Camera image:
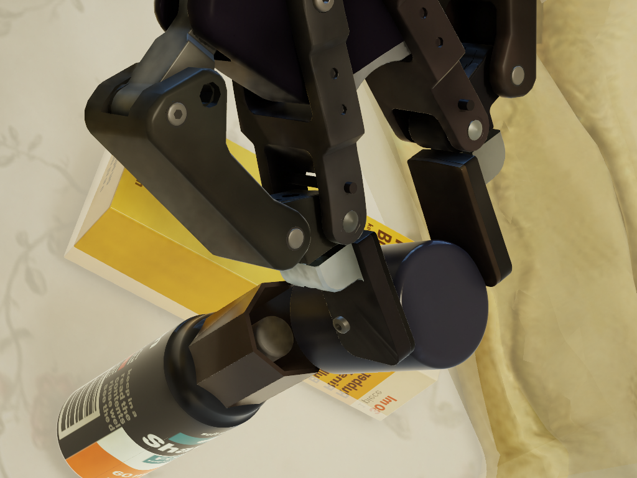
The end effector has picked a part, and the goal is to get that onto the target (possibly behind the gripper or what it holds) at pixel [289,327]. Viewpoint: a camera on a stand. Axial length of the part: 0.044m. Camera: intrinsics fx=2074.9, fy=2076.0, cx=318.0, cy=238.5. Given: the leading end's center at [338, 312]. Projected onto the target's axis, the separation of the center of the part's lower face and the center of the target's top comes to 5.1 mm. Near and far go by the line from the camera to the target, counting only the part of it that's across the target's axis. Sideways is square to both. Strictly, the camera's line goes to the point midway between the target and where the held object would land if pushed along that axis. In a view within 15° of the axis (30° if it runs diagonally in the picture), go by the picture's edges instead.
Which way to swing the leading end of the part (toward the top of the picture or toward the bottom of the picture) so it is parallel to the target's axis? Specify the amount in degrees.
down, 16°
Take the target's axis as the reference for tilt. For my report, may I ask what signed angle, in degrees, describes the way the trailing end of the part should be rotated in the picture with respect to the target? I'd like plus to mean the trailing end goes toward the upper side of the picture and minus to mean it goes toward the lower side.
+16°
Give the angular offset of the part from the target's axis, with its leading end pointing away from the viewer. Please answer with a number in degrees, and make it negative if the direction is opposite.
-1
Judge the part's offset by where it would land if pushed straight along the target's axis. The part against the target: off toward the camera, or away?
away
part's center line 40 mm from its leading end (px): [435, 304]
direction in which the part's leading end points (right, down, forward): [-0.63, 0.08, 0.77]
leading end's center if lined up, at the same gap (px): [299, 321]
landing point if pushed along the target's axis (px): [328, 317]
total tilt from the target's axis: 16°
